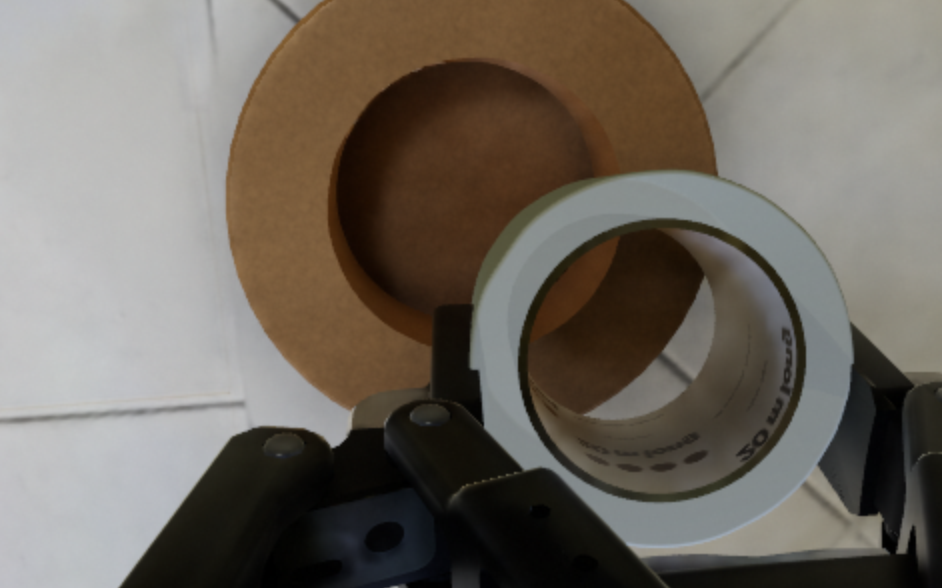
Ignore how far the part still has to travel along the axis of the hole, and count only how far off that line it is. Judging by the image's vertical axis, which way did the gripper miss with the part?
Down

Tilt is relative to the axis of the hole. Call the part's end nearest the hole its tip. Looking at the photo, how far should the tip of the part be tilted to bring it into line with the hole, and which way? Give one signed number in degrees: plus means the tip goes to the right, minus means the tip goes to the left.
-5°

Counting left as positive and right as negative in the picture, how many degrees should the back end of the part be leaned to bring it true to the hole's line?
-5°

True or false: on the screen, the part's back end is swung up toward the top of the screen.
True

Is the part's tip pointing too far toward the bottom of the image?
Yes

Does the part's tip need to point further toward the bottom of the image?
No

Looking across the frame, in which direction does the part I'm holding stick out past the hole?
To the right.

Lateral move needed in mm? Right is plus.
-26.7 mm
